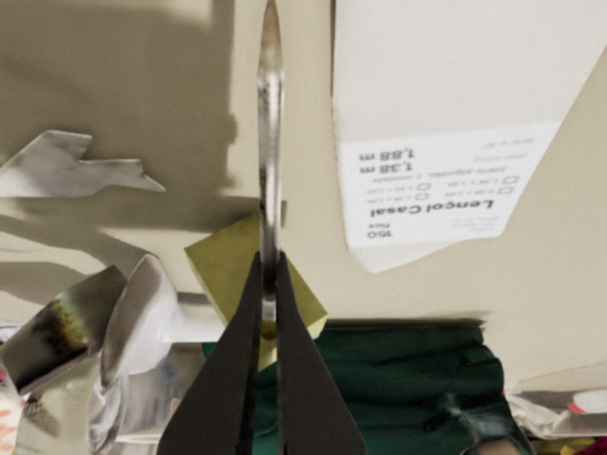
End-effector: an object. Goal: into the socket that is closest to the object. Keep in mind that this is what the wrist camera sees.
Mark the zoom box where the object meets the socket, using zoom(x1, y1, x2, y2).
zoom(220, 280, 320, 380)
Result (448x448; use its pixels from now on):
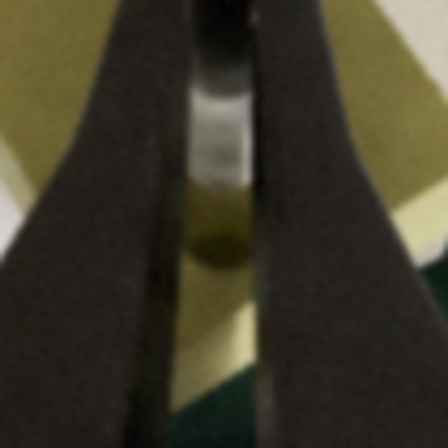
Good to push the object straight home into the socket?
Not yet. Tilt the object's tail end 17° toward the viewer, pivoting on its leading end. Then guide it straight in.
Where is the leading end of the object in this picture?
[223, 161]
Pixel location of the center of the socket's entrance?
[224, 222]
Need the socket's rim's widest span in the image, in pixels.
97 px
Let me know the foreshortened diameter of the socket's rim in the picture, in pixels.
91 px
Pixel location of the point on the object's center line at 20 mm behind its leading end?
[223, 31]
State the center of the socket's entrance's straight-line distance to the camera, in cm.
20.3 cm
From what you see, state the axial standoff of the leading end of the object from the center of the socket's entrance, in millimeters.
21.9 mm
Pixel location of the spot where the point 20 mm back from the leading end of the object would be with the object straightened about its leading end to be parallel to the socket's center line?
[225, 86]
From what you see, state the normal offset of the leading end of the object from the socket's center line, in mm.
0.7 mm
